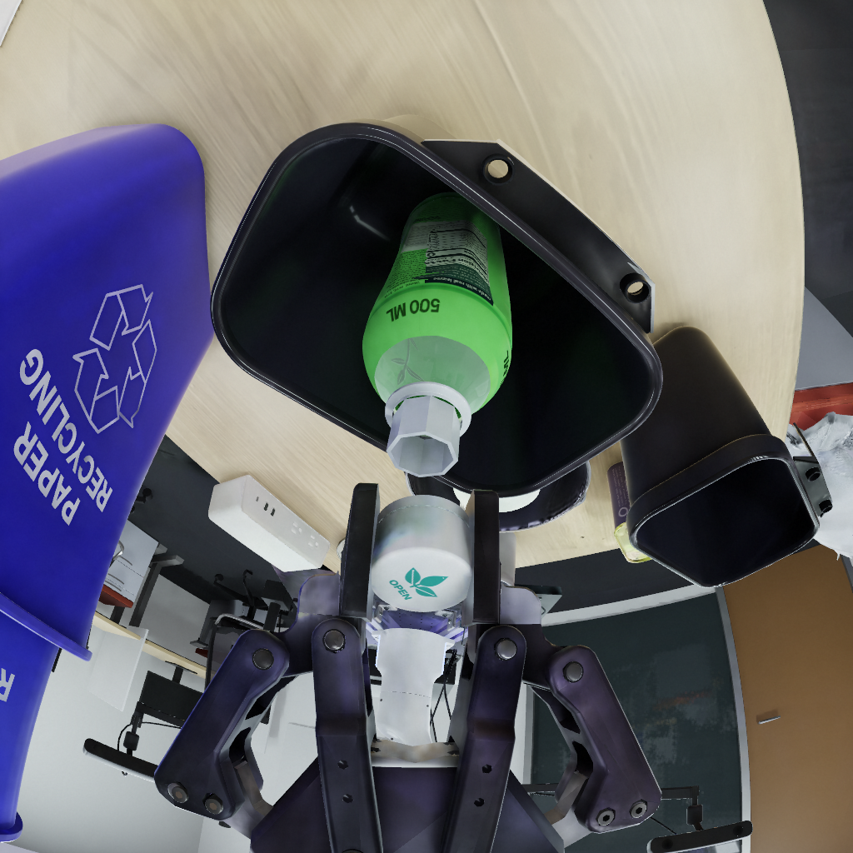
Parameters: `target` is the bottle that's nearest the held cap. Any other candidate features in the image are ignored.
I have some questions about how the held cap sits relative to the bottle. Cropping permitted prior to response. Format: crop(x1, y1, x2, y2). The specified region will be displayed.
crop(300, 410, 530, 640)
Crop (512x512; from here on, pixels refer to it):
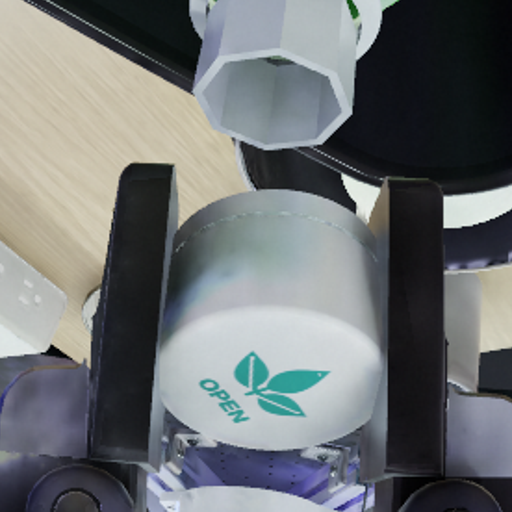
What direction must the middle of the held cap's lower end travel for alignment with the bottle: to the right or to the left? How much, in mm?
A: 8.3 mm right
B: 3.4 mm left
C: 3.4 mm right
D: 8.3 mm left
B
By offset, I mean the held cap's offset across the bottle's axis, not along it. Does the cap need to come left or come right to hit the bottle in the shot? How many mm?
Left, 3.4 mm
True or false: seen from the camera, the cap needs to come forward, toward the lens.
True
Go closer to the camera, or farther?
Closer.
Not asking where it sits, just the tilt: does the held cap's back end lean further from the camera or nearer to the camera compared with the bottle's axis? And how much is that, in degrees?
Nearer, 14°
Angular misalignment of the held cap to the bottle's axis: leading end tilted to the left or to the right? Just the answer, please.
Left
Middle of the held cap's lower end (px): (274, 267)
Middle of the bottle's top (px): (272, 102)
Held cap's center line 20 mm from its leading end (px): (271, 383)
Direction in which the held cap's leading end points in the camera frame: [0.01, -0.54, 0.84]
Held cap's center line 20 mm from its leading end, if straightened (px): (258, 401)
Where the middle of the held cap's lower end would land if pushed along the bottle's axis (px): (292, 115)
